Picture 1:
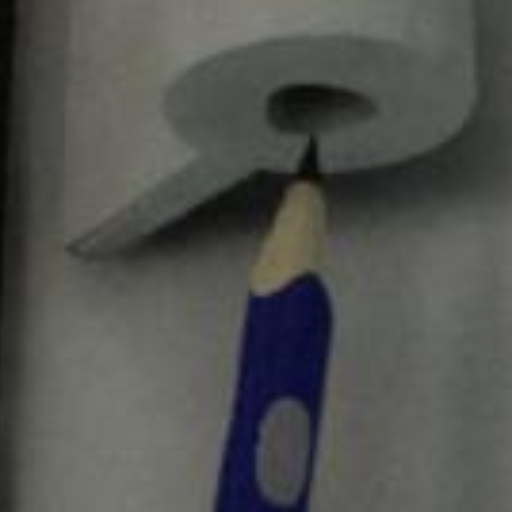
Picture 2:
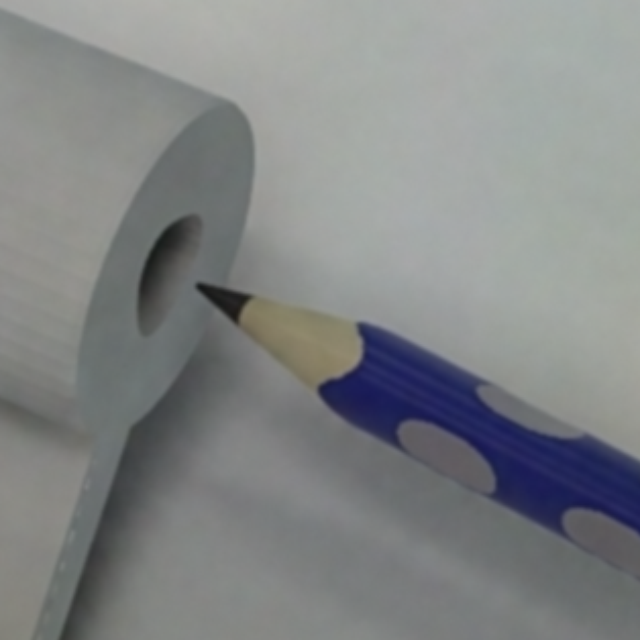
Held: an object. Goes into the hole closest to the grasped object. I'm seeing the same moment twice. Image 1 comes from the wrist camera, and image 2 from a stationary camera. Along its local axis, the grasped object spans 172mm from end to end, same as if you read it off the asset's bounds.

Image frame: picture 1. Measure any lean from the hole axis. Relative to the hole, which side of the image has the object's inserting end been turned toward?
Right

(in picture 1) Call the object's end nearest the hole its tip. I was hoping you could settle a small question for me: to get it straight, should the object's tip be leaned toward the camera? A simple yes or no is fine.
Yes

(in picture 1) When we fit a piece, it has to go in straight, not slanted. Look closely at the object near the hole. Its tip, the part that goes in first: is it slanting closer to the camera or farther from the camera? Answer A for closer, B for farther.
B
